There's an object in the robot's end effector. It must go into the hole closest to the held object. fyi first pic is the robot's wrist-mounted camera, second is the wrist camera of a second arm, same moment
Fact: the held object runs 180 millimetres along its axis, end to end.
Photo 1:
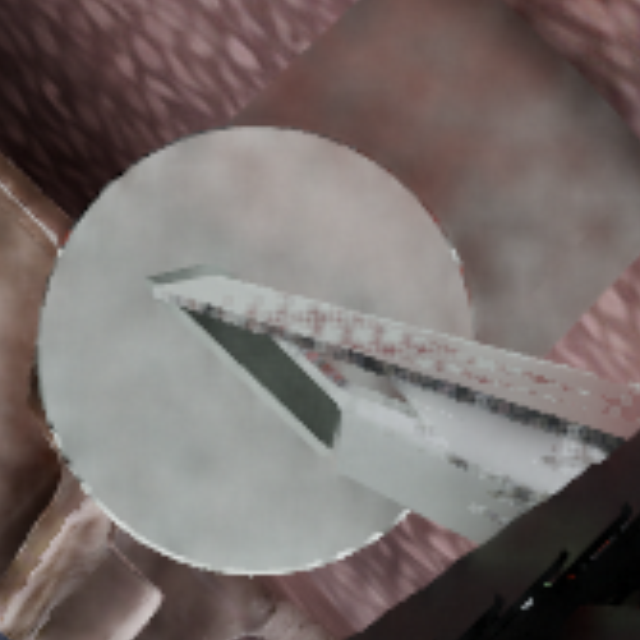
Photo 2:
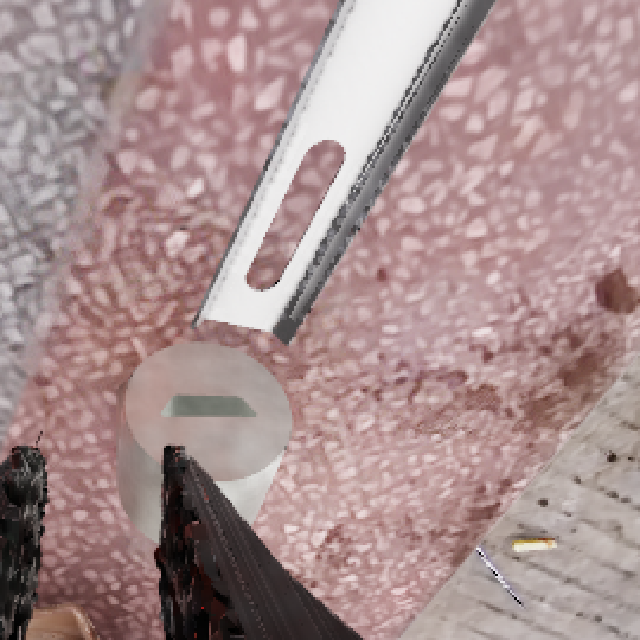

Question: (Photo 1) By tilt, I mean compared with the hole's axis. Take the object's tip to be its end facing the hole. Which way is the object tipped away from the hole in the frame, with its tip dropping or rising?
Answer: rising

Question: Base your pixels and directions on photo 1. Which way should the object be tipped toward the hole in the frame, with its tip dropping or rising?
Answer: dropping

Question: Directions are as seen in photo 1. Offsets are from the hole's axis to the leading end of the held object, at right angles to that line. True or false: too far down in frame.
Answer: True

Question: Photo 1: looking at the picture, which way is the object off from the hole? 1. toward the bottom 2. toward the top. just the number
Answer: 1

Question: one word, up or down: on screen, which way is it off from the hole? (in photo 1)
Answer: down

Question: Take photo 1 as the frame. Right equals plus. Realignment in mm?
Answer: -2.2 mm

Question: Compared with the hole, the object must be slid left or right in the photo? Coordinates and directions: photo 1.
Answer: Left

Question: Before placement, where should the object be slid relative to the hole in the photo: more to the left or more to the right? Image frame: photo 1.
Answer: It should be slid more to the left.

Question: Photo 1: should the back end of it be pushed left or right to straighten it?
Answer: left
